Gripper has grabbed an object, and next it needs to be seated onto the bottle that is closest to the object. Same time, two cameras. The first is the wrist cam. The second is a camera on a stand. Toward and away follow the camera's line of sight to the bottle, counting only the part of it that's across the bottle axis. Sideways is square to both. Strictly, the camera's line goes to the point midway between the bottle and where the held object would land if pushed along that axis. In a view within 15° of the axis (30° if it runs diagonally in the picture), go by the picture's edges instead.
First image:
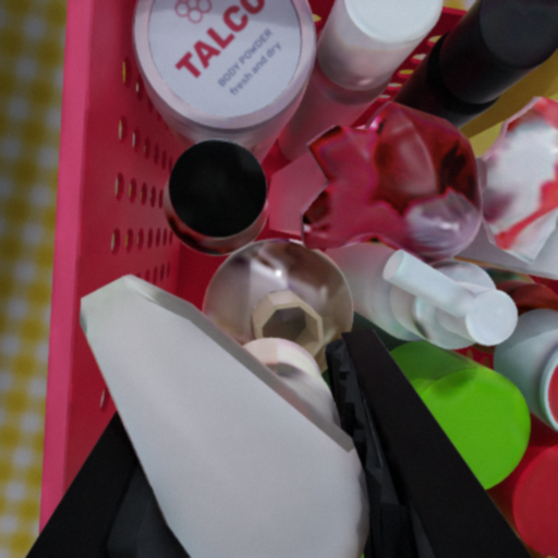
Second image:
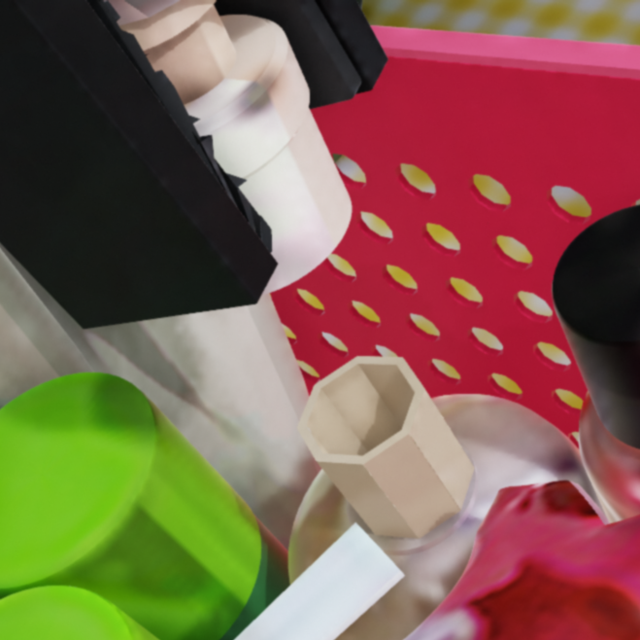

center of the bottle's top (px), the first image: (290, 334)
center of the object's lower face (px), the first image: (270, 388)
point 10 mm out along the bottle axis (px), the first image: (296, 343)
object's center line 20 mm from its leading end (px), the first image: (272, 428)
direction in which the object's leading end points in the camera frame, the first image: [-0.03, -0.13, 0.99]
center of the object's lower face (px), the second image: (269, 234)
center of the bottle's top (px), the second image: (361, 408)
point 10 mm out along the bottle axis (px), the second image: (332, 367)
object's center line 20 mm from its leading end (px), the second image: (198, 112)
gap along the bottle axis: 27.2 mm
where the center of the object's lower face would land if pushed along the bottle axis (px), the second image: (353, 357)
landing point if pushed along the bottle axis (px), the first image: (261, 355)
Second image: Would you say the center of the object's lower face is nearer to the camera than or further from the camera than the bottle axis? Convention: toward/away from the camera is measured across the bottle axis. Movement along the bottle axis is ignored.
further
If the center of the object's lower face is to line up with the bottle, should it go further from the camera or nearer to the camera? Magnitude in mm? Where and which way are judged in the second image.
nearer, 9.6 mm
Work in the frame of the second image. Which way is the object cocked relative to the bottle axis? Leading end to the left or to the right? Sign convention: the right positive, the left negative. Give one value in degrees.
-3
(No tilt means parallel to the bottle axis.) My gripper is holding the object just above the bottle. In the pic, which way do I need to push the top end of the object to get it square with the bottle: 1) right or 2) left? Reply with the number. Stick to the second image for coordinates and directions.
2
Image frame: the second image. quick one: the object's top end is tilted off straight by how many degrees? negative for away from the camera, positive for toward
-4°
